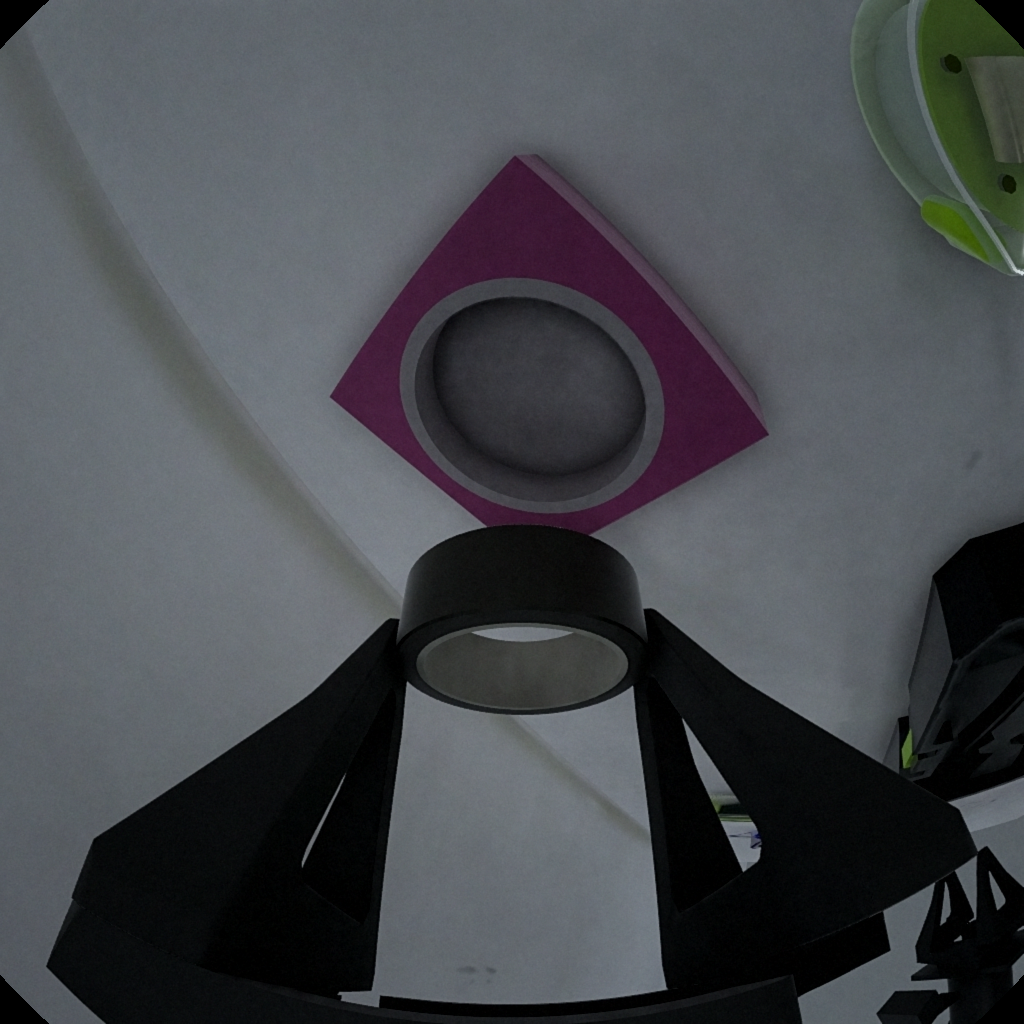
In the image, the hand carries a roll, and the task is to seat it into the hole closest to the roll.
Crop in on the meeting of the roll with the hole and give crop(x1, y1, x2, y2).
crop(220, 200, 780, 760)
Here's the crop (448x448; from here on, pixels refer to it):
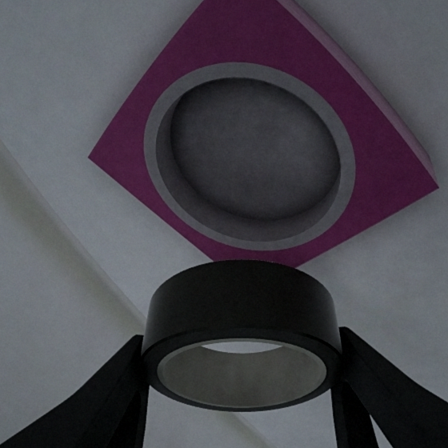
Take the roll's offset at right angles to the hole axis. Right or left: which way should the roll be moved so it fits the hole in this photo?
left
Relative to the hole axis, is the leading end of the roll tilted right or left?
Left
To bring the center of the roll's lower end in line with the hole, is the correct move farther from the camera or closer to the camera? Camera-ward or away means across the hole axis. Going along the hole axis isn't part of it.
Closer
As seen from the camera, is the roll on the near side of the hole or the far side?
far
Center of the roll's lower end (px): (241, 320)
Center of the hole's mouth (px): (243, 169)
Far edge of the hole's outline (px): (223, 234)
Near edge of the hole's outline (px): (271, 83)
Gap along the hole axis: 28.5 mm
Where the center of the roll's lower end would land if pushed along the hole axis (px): (263, 250)
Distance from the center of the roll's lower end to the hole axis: 30.3 mm
